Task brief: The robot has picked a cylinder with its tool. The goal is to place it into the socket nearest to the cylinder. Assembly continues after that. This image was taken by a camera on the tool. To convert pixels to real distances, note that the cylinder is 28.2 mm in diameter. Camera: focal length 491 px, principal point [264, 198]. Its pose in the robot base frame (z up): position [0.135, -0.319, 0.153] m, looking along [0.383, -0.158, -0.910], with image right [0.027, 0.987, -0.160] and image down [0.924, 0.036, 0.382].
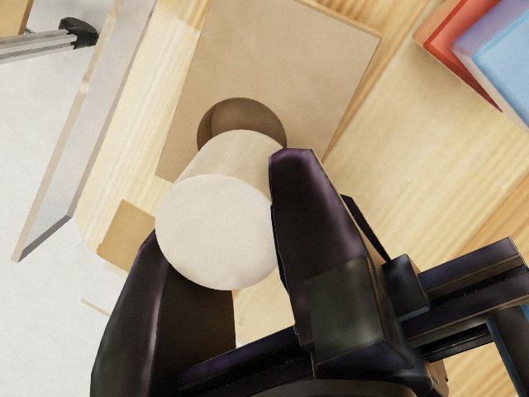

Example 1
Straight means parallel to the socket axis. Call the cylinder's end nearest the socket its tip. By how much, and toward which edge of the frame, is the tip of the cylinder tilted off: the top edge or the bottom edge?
2.8° toward the top edge
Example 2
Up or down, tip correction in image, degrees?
Down 2.8°
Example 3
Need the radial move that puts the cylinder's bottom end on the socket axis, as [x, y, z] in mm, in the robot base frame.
[-2.4, -6.4, 0.0]
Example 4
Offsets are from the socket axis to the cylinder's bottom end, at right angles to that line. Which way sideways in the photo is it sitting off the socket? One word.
right
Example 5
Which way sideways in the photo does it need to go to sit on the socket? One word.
left
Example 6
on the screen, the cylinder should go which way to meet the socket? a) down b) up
b
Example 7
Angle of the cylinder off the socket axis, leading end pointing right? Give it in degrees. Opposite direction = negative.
-0.4
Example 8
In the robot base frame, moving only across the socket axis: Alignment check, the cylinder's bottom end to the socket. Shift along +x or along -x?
-x
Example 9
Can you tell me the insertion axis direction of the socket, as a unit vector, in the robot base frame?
[0.00, 0.00, -1.00]
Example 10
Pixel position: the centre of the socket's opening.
[241, 143]
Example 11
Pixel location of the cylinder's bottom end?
[245, 180]
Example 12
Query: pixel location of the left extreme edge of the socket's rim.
[196, 141]
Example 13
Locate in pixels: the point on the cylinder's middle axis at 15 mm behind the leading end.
[233, 205]
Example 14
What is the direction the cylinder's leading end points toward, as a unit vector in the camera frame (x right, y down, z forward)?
[0.15, -0.43, 0.89]
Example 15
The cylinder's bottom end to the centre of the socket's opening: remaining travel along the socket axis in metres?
0.0261 m
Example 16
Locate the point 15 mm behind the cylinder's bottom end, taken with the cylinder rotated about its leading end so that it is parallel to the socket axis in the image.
[232, 202]
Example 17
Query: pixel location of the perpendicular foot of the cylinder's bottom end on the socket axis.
[221, 171]
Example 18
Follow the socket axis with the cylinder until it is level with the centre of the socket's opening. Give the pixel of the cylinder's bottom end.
[261, 151]
